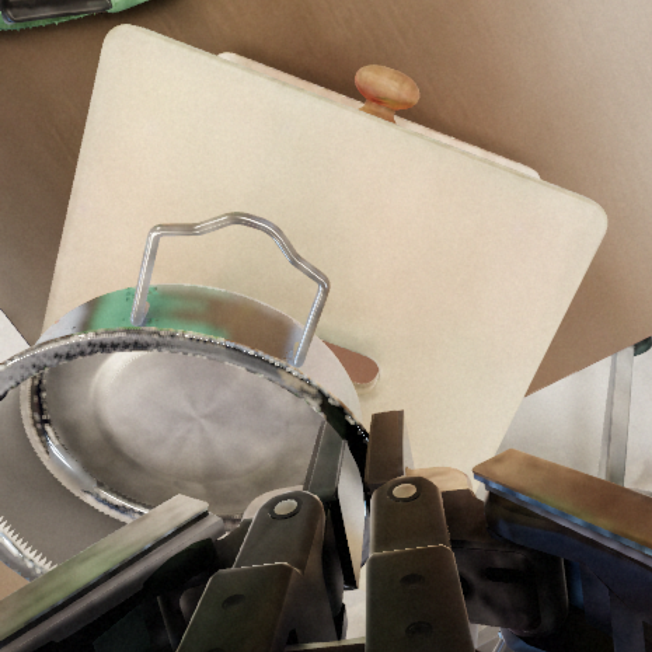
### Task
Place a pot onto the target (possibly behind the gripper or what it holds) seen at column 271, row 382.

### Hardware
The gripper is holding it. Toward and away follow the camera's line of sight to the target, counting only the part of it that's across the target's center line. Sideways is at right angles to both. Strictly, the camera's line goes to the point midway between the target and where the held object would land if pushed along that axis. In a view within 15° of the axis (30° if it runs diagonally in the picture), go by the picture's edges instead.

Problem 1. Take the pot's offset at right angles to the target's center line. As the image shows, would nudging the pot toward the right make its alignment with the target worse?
No
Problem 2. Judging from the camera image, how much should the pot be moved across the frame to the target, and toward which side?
13.0 mm toward the right
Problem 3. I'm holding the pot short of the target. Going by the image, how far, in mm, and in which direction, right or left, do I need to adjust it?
13.0 mm, right
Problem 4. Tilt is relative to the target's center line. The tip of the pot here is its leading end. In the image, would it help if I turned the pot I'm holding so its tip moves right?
Yes
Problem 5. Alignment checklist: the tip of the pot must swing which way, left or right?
right
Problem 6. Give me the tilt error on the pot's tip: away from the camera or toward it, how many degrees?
Toward the camera, 10°
